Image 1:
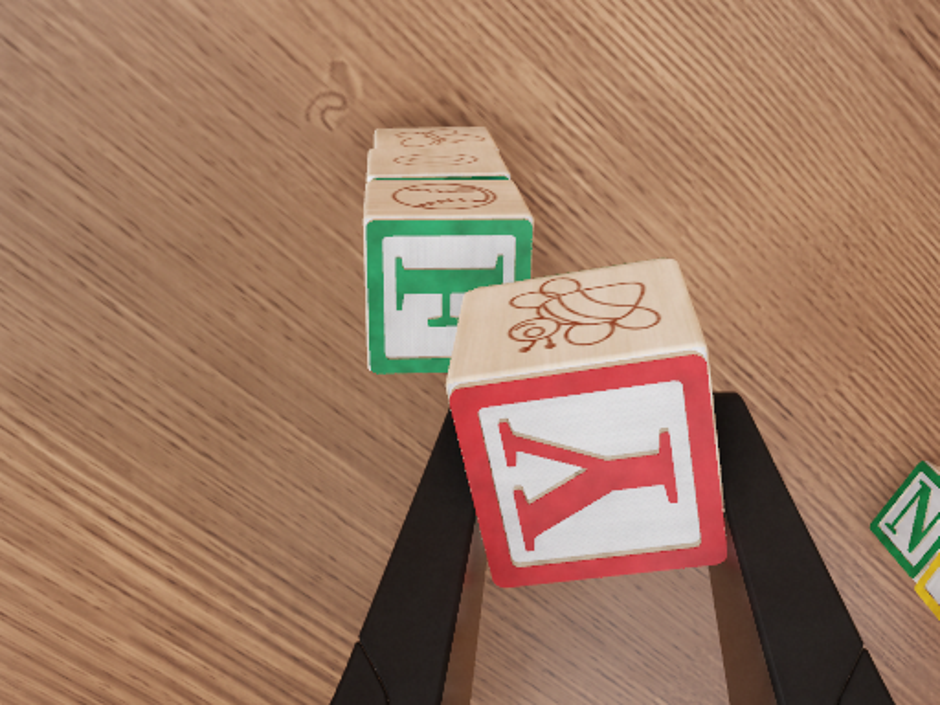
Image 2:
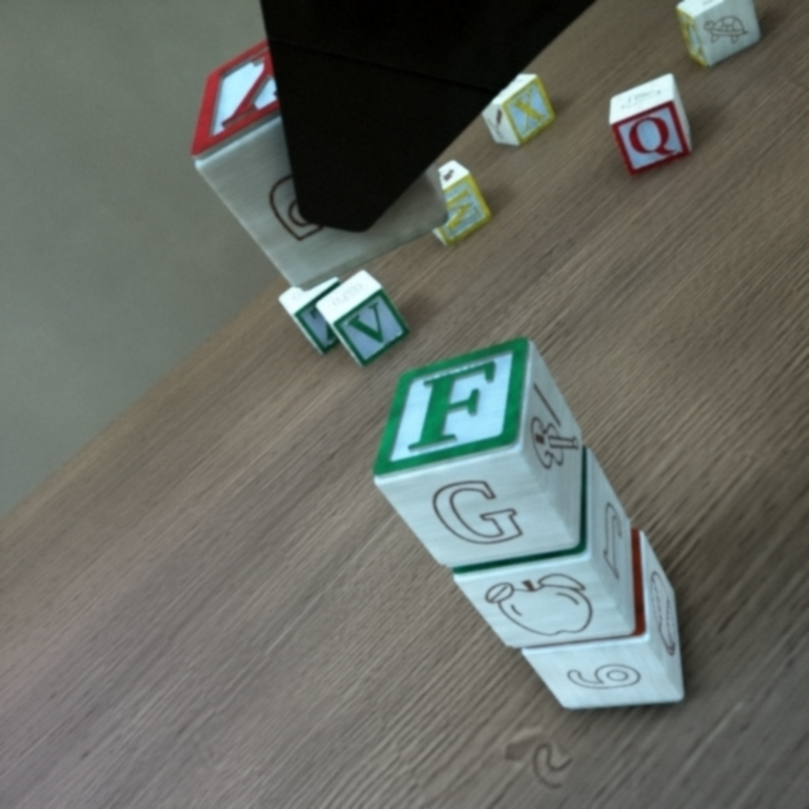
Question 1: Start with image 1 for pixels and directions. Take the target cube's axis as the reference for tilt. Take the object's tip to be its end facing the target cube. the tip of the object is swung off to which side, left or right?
right

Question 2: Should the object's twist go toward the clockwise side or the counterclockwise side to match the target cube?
clockwise

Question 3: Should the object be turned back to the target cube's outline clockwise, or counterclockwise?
clockwise

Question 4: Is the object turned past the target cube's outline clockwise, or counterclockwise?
counterclockwise

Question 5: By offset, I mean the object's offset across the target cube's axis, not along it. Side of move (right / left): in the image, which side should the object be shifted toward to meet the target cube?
Left

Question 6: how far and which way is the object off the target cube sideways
16.9 mm right
